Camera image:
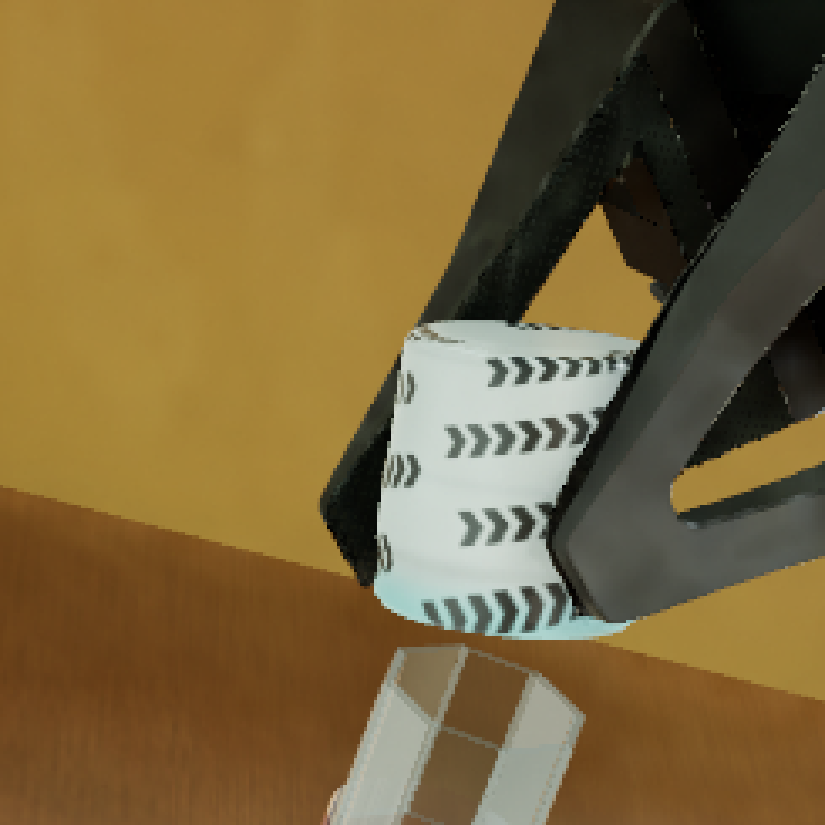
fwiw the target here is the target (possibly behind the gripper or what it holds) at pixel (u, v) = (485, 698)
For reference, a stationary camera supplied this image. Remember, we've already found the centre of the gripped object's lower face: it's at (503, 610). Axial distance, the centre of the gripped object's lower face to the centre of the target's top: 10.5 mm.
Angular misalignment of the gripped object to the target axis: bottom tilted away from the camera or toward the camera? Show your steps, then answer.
If it were straight, the gripped object would be seen about 65° from end-on
It's seen about 78° from end-on
Its top leans 78 - 65 = 13° away from the camera, so its bottom points toward the camera
Answer: toward

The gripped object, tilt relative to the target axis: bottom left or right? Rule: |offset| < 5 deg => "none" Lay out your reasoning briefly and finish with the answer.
Bottom at (503, 610)
30 mm back along its center line: (530, 370)
If it were straight, that would be at (584, 396)
The difference has a component of 59.8 px left
At about 8.36 px/mm, that's 59.8 / 8.36 = 7.2 mm
Its top leans asin(7.2 / 30) = 14° that way, so its bottom points right
Answer: right

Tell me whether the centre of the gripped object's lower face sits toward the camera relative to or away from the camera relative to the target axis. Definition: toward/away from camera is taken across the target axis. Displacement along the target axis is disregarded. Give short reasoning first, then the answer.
Bottom at (503, 610), target at (485, 698)
Gap along the axis ≈ 10.5 mm
Pushed straight on, it lands at (476, 682)
Its miss has a component of 12.3 px away from the camera
Scale that way ≈ 3.52 px/mm
Offset = 12.3 / 3.52 = 3.5 mm
Answer: away

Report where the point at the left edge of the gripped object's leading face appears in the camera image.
(372, 595)

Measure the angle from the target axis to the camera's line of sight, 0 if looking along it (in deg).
64

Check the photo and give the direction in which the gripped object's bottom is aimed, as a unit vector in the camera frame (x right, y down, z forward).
[-0.06, 0.96, 0.27]
